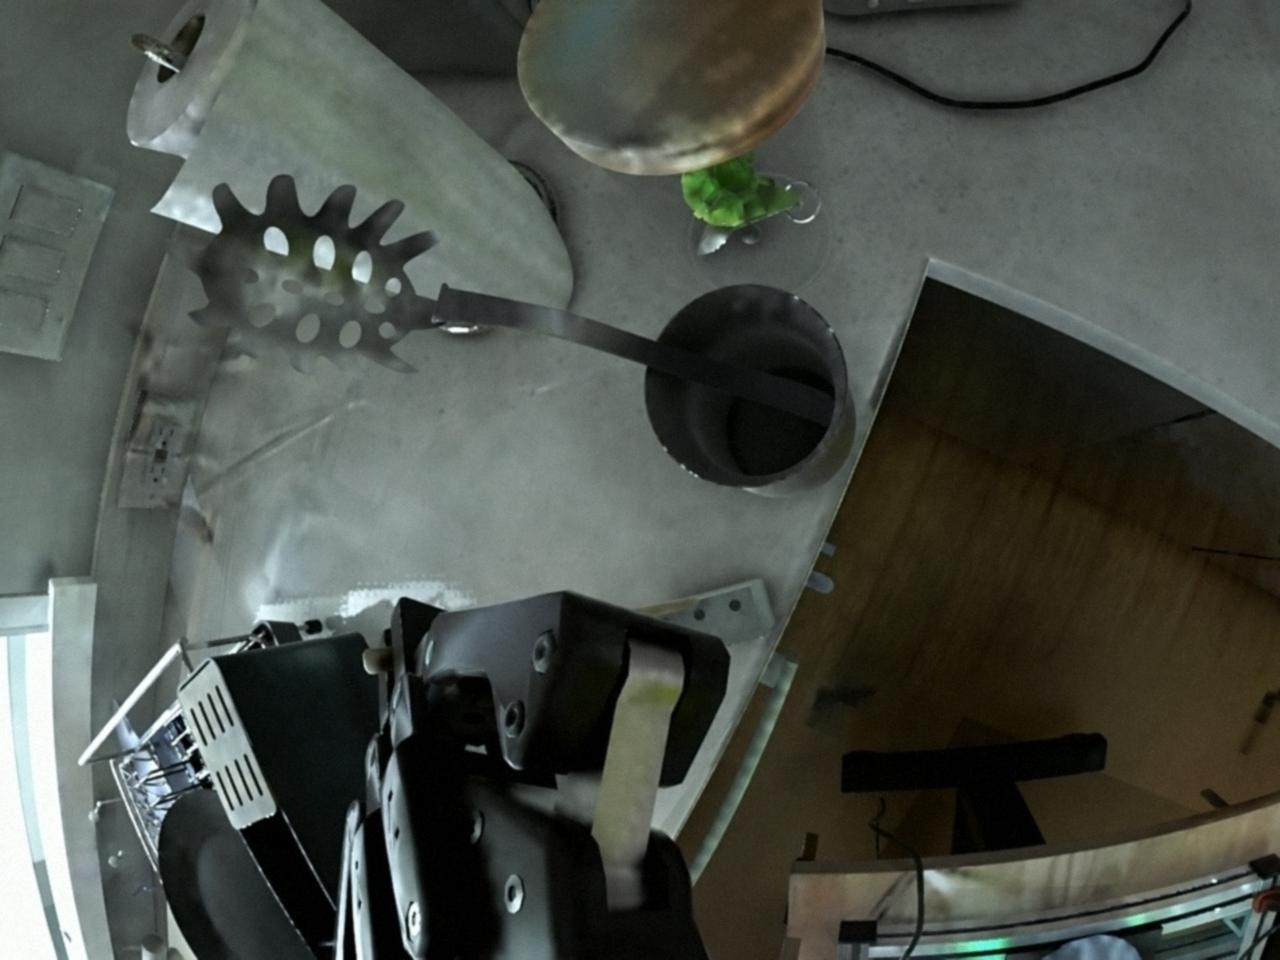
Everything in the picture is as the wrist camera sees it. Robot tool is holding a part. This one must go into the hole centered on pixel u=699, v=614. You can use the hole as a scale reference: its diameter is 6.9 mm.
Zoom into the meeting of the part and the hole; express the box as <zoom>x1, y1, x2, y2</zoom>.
<zoom>650, 540, 750, 640</zoom>
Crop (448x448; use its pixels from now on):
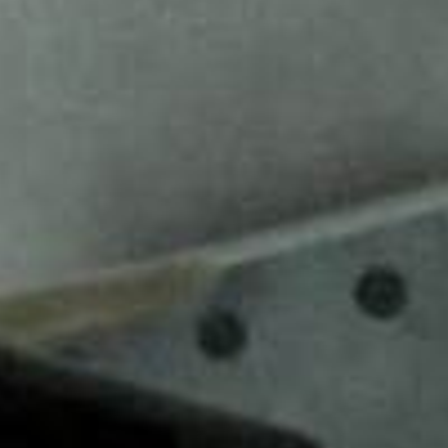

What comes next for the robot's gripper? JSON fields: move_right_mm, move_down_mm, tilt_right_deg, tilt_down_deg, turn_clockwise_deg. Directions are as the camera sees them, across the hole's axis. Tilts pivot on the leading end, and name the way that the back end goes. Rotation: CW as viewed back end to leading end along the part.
{"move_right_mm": 2.6, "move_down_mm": 7.9, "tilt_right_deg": 5, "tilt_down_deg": 4, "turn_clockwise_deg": 0}

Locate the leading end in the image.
(200, 273)

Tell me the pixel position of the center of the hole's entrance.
(220, 334)

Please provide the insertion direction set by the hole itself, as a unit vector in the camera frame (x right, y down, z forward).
[0.33, 0.04, 0.94]

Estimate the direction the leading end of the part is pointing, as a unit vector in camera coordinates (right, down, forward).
[0.41, 0.10, 0.91]

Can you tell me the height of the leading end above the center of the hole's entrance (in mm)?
0.6

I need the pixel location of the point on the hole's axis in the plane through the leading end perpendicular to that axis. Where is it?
(219, 335)

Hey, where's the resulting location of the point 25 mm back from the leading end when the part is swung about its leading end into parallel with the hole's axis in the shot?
(147, 304)

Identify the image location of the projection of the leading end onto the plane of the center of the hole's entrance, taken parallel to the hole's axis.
(201, 273)
